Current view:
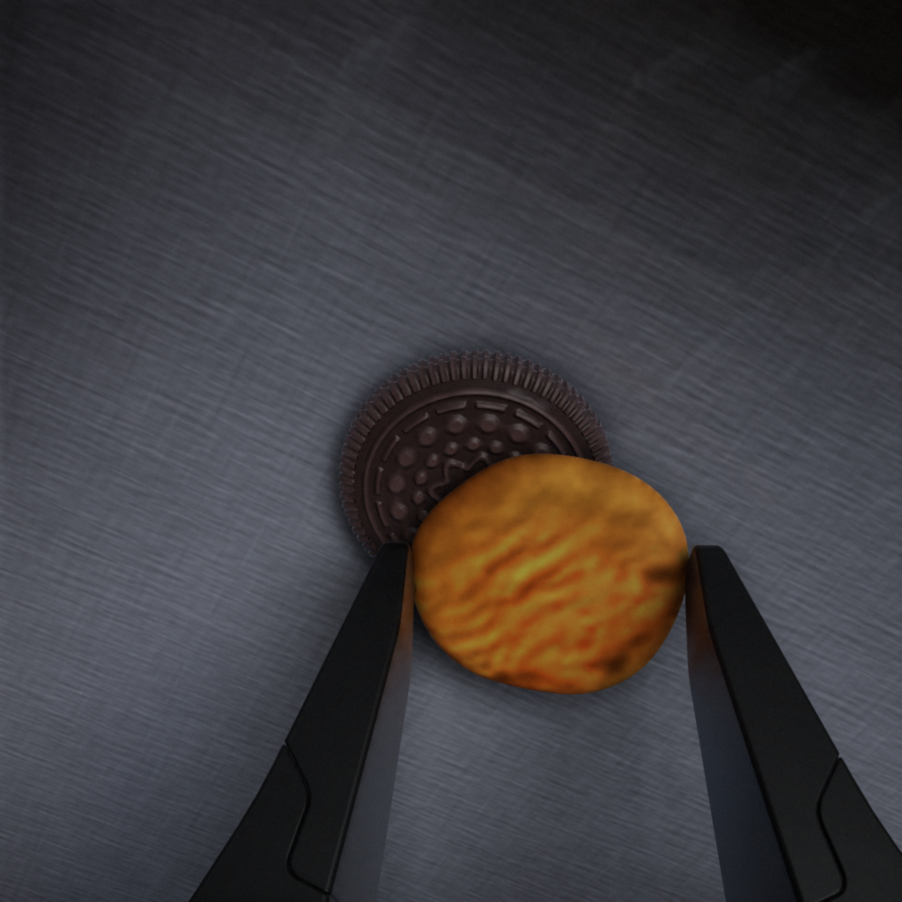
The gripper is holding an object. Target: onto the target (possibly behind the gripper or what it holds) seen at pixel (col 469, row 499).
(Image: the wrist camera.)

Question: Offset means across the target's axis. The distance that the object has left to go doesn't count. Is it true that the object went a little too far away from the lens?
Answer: Yes

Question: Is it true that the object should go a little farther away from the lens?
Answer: No

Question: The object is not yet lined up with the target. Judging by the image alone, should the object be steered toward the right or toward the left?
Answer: Toward the left

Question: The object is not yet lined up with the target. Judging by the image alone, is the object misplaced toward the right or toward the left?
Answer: Toward the right
